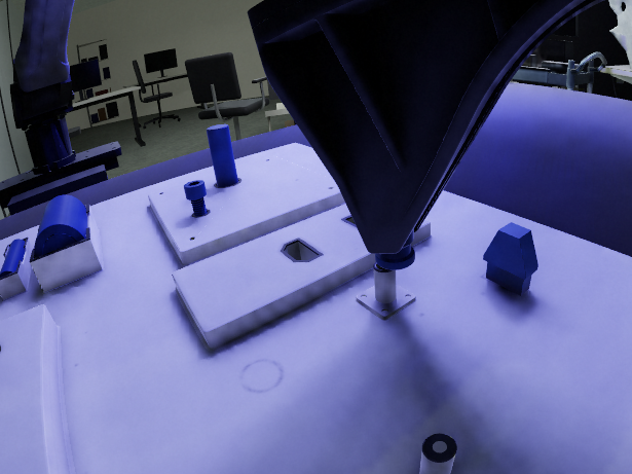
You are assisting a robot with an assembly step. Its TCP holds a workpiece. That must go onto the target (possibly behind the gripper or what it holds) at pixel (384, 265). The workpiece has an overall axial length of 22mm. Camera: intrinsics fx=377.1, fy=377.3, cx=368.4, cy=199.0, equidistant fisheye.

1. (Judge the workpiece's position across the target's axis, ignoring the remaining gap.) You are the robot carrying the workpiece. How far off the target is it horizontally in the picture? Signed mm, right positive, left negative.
+4.1 mm
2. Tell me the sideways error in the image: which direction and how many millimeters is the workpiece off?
Right, 4.1 mm
